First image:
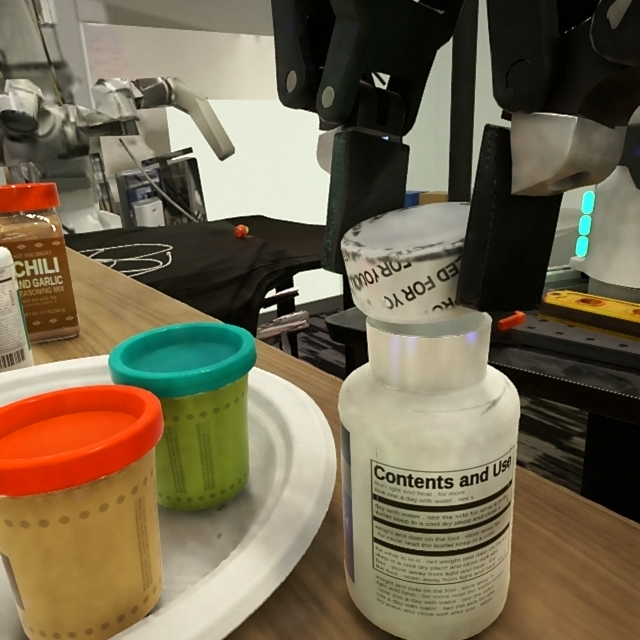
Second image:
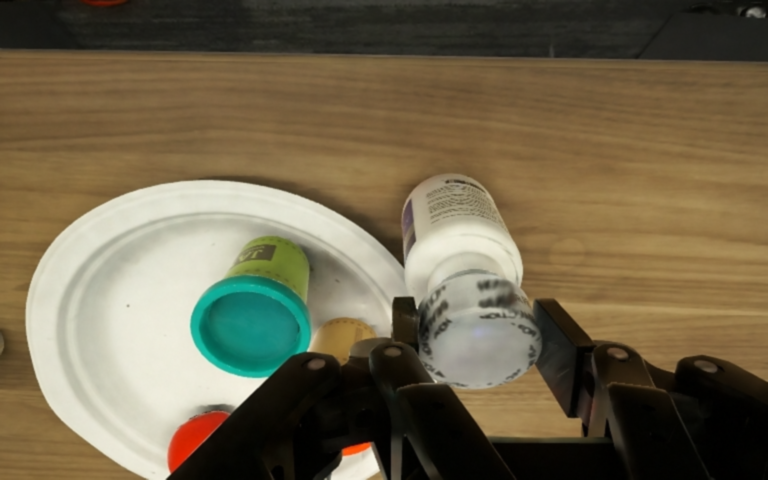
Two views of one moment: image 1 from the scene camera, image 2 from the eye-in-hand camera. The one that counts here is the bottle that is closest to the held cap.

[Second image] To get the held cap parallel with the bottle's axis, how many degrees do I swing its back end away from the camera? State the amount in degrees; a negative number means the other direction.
-12
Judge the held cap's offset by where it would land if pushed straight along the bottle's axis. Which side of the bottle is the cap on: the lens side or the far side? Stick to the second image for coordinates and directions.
the lens side
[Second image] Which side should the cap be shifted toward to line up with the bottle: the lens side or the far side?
the far side
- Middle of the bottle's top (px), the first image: [427, 317]
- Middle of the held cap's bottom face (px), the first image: [429, 291]
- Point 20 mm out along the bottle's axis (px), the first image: [428, 238]
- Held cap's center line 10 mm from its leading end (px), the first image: [424, 254]
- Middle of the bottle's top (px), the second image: [471, 307]
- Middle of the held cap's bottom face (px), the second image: [471, 312]
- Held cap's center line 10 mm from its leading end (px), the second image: [476, 334]
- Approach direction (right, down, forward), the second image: [0.01, -0.44, 0.90]
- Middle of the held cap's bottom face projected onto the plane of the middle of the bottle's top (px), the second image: [469, 302]
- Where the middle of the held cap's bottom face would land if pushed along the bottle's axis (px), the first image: [429, 315]
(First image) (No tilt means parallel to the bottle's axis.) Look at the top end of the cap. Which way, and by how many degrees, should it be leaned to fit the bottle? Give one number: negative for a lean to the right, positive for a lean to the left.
-7°
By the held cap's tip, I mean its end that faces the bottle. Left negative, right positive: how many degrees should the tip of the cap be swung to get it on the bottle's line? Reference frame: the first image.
-7°
